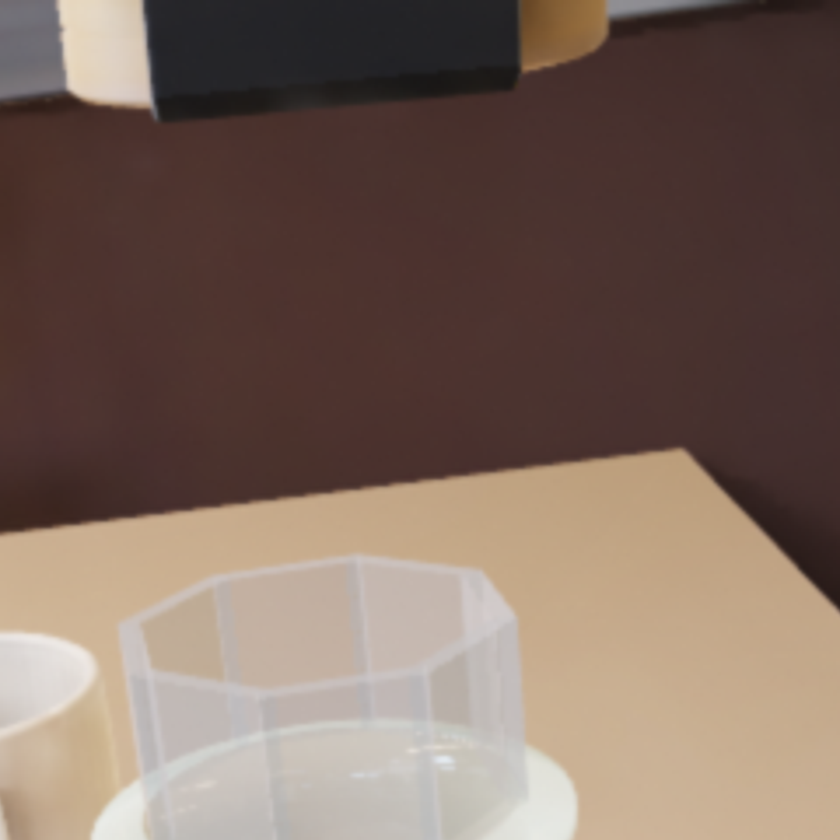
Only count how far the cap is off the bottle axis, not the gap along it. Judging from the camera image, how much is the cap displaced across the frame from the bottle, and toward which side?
4.7 mm toward the right
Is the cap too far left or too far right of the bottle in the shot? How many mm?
Right, 4.7 mm
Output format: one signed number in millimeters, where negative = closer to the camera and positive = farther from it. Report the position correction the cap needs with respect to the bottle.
-3.8
